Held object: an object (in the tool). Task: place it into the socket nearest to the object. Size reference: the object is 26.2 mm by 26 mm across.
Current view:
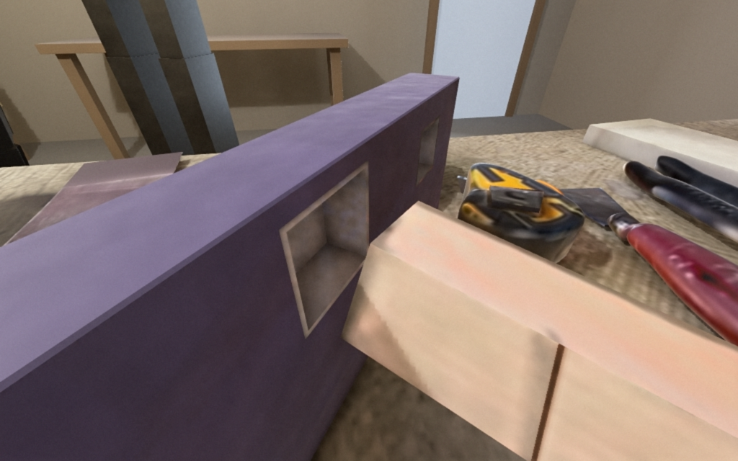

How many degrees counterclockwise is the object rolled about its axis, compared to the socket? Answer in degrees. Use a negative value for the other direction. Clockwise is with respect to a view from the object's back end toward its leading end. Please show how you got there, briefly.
Across its leading end, its midline runs from (367, 303) to (398, 218)
Matched to the socket, that would run from (372, 297) to (393, 223)
So it's rolled about 11° clockwise
So: -11
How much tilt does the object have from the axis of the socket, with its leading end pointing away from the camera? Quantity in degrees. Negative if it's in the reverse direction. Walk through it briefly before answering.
If it were straight, the object would be seen about 73° from end-on
It's seen about 79° from end-on
Its back end leans 79 - 73 = 6° farther from the camera, so its leading end points closer to the camera
So: -6
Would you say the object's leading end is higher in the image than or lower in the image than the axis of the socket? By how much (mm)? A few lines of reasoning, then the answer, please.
Leading end at (381, 265), socket at (337, 247)
Gap along the axis ≈ 13.2 mm
Pushed straight in, it lands at (334, 248)
Its miss has a component of 1.7 px down in the image
Scale that way ≈ 3.95 px/mm
Offset = 1.7 / 3.95 = 0.4 mm
So: Lower, 0.4 mm
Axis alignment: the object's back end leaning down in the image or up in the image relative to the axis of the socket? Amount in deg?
Down, 9°
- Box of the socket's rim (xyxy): [286, 167, 366, 330]
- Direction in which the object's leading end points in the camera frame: [-0.85, -0.44, 0.28]
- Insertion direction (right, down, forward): [-0.88, -0.28, 0.37]
